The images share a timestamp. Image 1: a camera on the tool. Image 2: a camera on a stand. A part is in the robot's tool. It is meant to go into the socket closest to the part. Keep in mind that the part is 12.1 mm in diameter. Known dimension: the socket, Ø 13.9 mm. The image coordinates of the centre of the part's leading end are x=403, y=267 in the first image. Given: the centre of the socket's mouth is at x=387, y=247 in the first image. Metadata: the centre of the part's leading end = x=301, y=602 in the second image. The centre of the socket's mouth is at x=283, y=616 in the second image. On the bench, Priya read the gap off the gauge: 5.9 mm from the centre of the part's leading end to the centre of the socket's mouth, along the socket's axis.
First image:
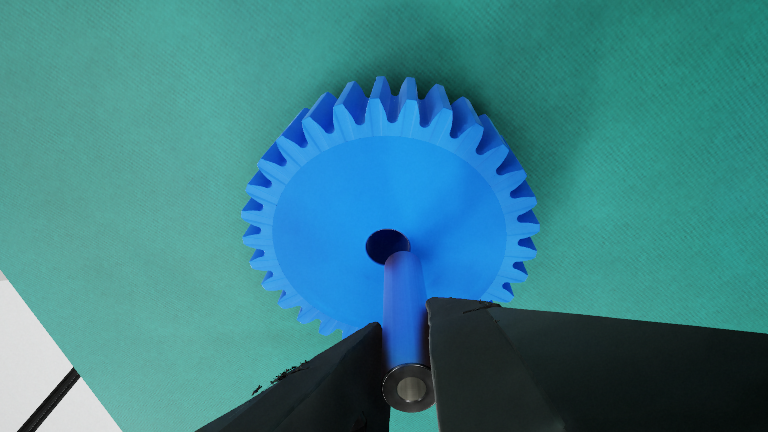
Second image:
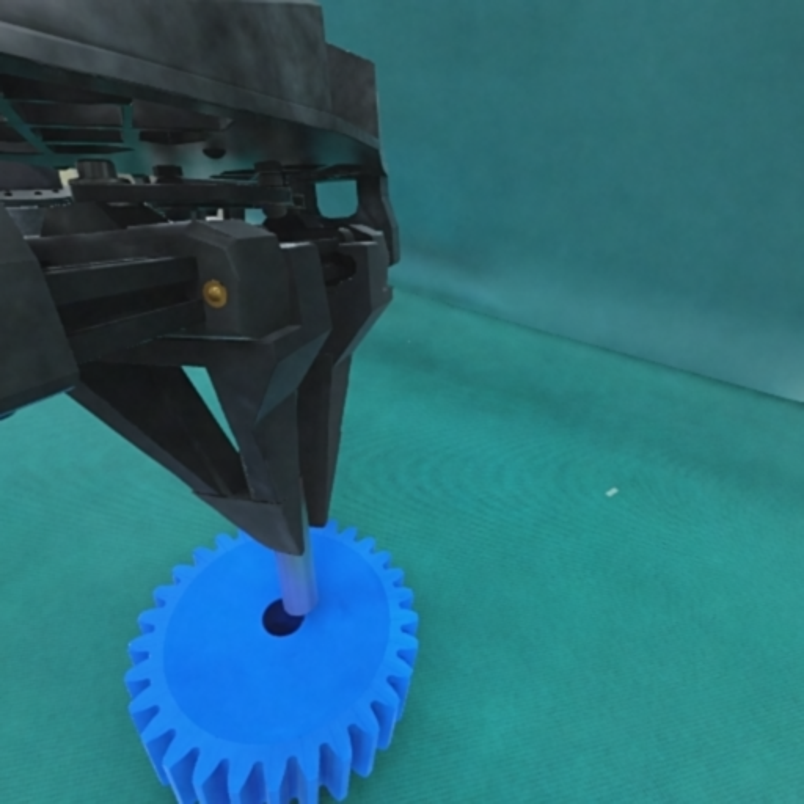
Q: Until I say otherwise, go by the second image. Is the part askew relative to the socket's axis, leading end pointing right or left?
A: right
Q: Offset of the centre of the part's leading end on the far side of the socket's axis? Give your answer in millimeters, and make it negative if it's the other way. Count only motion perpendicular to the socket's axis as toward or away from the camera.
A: 0.6
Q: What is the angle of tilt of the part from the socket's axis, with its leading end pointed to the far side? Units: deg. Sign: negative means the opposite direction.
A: -10
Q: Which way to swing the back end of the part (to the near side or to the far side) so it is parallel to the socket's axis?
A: near side
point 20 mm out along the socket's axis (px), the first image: x=385, y=287
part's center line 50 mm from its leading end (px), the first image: x=410, y=377
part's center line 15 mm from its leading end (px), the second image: x=296, y=570
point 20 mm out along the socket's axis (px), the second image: x=282, y=581
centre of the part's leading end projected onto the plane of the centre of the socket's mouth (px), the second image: x=301, y=612
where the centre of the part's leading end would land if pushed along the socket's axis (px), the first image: x=403, y=256
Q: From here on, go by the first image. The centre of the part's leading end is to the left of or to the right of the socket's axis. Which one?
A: right
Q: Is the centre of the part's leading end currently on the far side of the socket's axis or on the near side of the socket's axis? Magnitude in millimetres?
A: far side, 3.4 mm
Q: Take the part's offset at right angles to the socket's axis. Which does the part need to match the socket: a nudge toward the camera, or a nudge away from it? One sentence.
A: It needs a nudge toward the camera.
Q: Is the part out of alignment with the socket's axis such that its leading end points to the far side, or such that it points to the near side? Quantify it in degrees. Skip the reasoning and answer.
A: far side, 11°
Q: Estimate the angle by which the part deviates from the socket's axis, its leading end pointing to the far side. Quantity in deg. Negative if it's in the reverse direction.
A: 11
